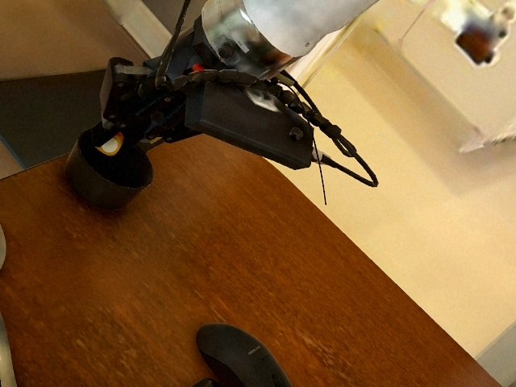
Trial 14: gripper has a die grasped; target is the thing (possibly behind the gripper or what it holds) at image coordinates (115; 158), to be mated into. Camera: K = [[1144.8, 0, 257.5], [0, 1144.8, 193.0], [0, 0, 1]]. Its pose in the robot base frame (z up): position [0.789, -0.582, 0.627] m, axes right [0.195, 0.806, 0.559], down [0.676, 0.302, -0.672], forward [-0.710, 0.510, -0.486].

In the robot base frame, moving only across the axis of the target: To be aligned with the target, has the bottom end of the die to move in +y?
yes
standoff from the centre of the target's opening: 2.4 mm
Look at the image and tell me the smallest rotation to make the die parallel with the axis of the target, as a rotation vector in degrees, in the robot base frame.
[4, 13, 0]
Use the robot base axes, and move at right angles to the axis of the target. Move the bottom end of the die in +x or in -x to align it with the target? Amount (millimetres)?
+x, 2.8 mm
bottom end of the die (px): (103, 149)
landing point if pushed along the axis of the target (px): (101, 151)
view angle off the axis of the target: 58 degrees
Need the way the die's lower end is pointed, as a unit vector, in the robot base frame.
[0.23, -0.07, -0.97]
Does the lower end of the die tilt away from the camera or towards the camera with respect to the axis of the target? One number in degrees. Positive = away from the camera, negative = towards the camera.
-14
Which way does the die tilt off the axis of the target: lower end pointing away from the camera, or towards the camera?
towards
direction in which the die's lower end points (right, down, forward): [-0.56, 0.78, 0.27]
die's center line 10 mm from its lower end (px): (108, 141)
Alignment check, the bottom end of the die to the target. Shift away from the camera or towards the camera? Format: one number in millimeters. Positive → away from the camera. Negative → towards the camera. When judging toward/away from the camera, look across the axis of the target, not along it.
4.3
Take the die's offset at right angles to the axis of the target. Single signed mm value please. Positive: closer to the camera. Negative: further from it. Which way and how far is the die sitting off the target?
4.3
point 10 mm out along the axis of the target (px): (120, 151)
